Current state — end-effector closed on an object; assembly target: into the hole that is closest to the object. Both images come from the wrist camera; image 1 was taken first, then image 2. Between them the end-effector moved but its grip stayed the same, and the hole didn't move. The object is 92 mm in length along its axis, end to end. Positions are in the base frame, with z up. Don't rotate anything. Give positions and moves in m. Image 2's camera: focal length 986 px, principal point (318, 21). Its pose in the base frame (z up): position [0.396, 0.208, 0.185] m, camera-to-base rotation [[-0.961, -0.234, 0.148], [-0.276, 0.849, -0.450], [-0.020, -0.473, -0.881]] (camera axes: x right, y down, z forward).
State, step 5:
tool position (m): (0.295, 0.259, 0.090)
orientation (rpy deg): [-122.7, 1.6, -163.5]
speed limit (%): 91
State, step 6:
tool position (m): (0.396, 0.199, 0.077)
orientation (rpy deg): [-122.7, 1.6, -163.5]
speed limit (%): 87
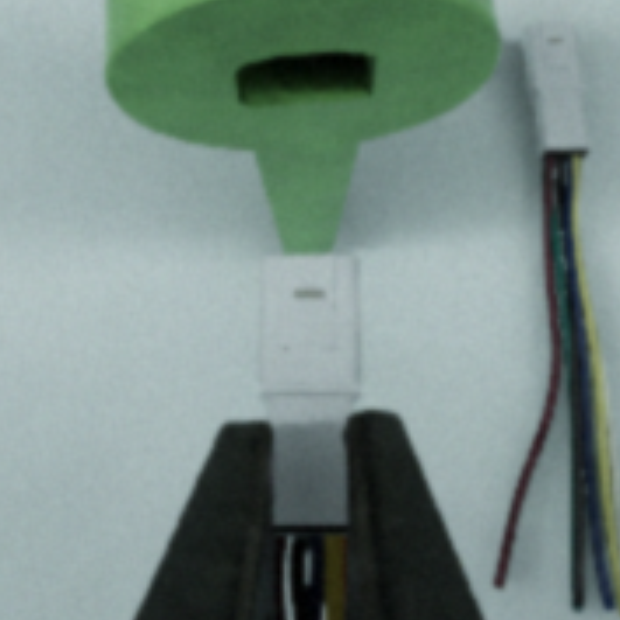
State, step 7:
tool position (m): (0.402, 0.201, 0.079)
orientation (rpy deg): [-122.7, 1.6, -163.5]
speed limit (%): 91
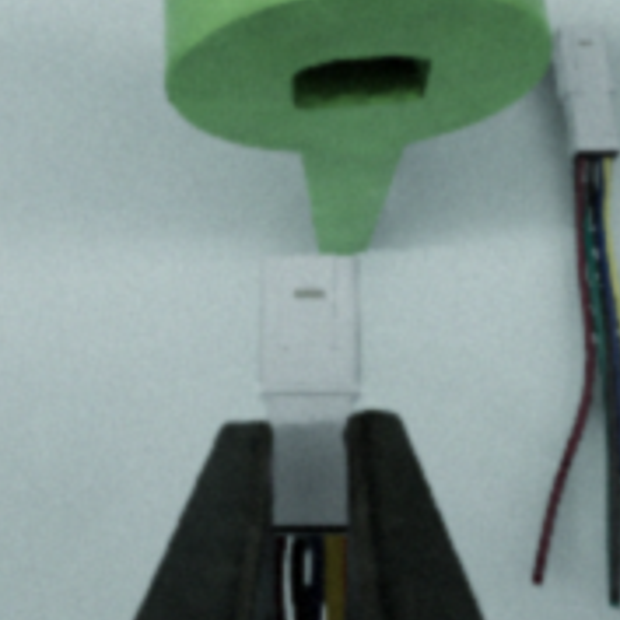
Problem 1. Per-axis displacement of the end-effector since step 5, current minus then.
(0.107, -0.058, -0.011)
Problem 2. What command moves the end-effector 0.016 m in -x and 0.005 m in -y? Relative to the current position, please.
(-0.016, -0.005, 0.000)
